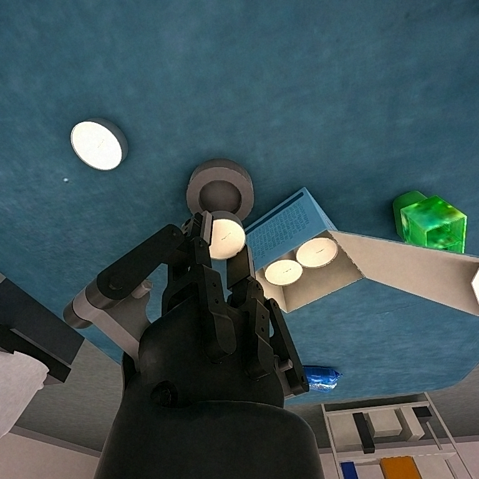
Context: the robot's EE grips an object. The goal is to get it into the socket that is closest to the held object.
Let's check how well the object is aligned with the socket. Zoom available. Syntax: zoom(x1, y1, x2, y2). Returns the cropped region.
zoom(160, 160, 280, 280)
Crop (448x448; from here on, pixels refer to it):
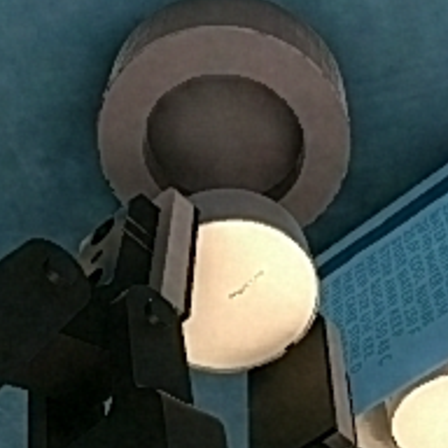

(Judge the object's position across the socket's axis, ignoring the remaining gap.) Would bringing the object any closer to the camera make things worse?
No

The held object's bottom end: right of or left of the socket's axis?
right

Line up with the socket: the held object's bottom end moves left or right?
left

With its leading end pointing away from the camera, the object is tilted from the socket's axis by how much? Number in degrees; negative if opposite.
+8

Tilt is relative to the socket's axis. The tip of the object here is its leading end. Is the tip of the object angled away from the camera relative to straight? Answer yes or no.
yes

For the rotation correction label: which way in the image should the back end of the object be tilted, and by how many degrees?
Left, 7°

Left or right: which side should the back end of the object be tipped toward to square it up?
Left

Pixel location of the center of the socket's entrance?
(224, 150)

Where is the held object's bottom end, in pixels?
(224, 265)

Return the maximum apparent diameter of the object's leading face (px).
170 px

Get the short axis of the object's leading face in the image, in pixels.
146 px

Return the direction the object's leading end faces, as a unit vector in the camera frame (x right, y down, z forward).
[-0.16, -0.52, 0.84]

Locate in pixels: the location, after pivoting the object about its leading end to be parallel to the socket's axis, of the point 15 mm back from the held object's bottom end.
(221, 307)

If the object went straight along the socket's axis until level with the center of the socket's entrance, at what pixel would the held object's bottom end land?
(230, 190)
